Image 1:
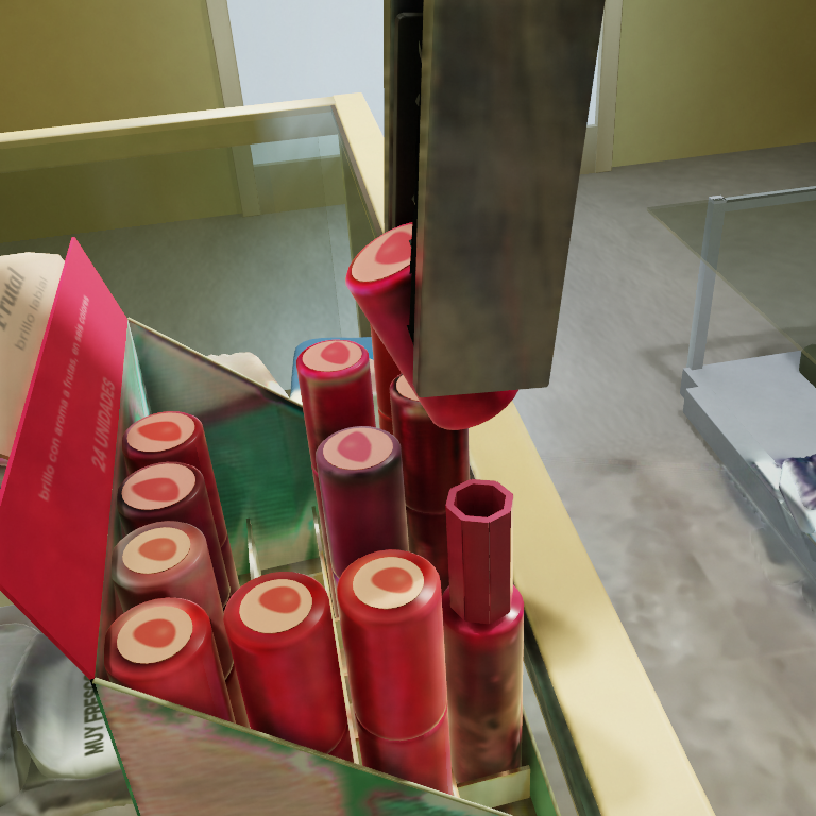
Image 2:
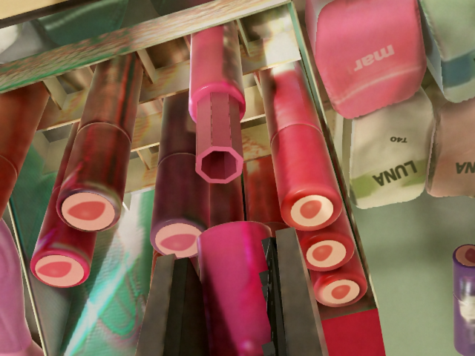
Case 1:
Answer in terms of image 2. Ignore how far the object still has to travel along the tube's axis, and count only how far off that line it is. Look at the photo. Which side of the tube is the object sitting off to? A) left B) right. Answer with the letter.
B

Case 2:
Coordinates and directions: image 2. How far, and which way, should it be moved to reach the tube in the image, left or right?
2.6 mm left

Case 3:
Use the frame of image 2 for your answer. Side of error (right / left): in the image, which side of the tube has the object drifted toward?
Right

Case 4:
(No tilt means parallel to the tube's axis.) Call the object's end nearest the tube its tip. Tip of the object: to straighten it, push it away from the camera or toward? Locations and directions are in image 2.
Away

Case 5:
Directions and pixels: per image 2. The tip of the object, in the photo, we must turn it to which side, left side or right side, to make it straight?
right

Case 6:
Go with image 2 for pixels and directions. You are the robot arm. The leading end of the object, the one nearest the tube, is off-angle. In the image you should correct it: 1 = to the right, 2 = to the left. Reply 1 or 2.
1
